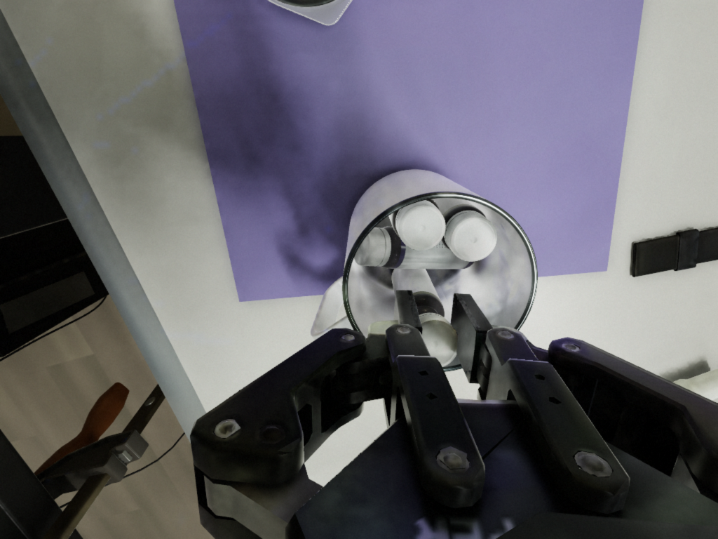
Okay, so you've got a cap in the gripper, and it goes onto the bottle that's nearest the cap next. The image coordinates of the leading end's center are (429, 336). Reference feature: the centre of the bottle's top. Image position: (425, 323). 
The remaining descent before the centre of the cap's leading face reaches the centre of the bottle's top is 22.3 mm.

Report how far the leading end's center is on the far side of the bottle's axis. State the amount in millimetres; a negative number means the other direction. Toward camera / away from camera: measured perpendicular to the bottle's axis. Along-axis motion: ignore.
-5.9
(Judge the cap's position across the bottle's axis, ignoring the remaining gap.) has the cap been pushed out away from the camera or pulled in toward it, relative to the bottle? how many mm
pulled in toward the camera, 5.9 mm
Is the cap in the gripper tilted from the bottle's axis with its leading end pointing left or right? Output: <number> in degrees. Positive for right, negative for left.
-4
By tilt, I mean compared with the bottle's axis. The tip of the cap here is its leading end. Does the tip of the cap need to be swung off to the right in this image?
Yes.
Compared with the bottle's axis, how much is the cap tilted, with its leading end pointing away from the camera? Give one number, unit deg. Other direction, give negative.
+14
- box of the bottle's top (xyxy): [409, 309, 440, 337]
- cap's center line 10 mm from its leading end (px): (433, 342)
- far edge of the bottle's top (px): (429, 337)
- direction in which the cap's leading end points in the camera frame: [0.02, -0.09, 1.00]
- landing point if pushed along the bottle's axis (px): (421, 314)
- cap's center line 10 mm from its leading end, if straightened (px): (433, 347)
